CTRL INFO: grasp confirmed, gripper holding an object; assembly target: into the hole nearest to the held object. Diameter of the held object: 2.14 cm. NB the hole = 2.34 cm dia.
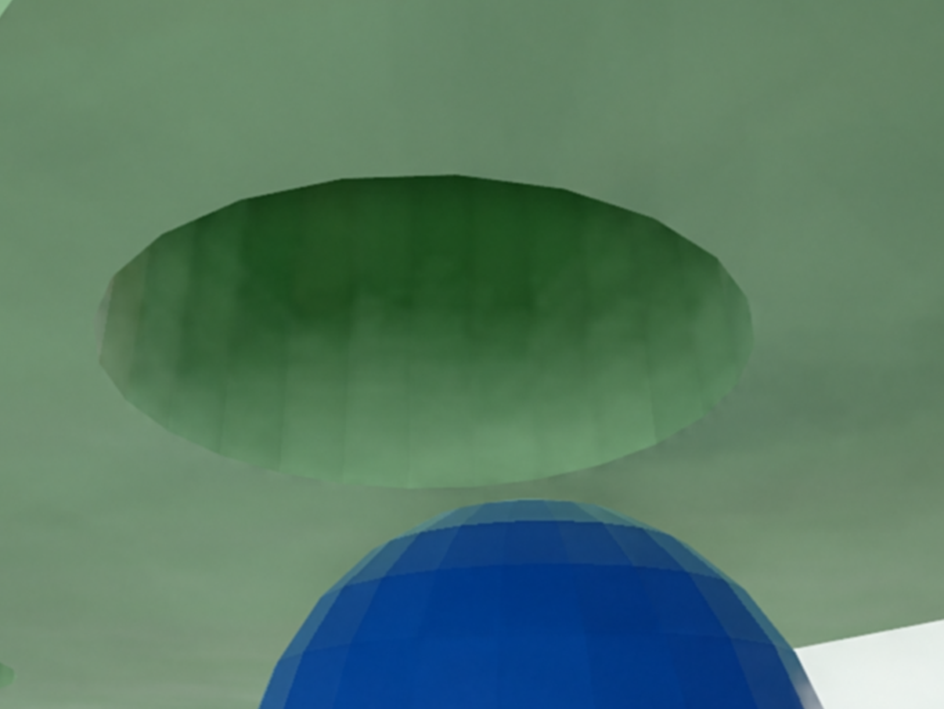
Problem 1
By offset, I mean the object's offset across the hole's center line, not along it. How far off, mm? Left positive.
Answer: -4 mm
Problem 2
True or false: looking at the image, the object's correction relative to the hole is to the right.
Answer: False
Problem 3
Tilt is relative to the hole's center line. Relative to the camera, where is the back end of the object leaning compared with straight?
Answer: Away from the camera
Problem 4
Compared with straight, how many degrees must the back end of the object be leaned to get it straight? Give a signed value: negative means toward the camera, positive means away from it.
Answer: -5°
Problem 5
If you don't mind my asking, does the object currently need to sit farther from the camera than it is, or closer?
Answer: closer
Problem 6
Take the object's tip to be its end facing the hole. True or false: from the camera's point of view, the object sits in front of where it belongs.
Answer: False
